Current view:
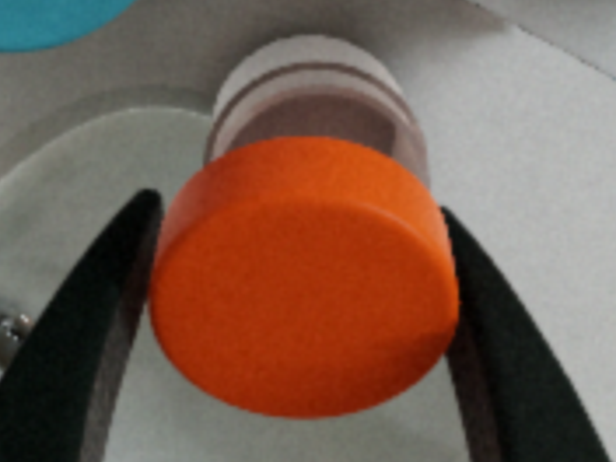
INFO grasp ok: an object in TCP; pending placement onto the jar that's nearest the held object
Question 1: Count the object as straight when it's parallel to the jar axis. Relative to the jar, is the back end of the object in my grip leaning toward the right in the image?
No
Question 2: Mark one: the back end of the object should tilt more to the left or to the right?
right
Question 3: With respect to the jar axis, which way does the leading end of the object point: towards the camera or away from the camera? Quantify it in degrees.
15 degrees towards
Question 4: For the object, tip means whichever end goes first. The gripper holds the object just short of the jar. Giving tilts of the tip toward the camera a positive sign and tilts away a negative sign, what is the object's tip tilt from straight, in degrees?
+15°
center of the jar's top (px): (319, 194)
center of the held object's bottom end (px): (303, 258)
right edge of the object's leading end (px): (448, 248)
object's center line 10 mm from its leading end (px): (303, 294)
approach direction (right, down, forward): [0.03, -0.44, 0.90]
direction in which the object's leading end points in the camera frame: [0.06, -0.66, 0.74]
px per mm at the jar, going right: 4.5
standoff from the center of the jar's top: 0.0346 m
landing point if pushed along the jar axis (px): (298, 194)
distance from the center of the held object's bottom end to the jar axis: 0.0047 m
